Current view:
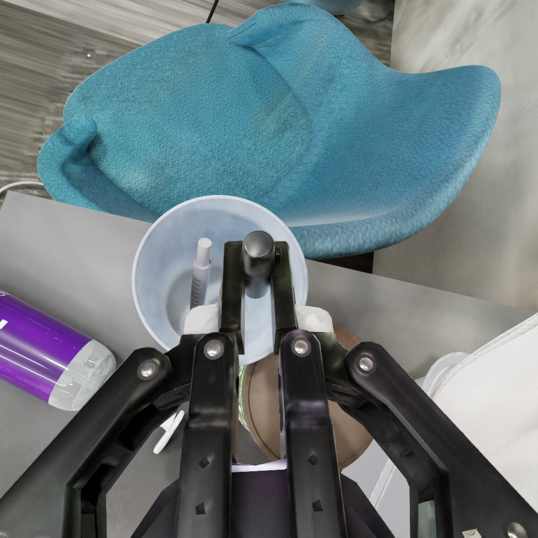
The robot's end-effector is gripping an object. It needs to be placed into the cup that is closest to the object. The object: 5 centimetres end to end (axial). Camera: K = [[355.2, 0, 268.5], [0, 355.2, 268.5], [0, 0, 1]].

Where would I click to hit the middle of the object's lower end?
(255, 285)

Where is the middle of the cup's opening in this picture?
(225, 277)

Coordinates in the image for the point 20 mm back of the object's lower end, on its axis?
(256, 271)

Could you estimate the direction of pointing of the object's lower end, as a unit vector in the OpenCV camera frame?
[-0.05, 0.31, 0.95]

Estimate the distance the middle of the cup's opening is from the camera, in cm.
18.3 cm

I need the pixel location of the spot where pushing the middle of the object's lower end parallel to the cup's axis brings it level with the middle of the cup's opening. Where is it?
(245, 294)

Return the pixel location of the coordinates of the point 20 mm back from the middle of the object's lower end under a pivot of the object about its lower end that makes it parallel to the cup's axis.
(265, 276)

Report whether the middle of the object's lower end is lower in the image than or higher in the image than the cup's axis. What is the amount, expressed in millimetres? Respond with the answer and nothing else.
8.6 mm lower

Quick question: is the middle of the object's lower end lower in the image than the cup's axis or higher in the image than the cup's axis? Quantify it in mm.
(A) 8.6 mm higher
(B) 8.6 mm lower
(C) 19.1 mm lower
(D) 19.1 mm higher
B

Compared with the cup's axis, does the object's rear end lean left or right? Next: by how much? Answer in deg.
11 degrees left
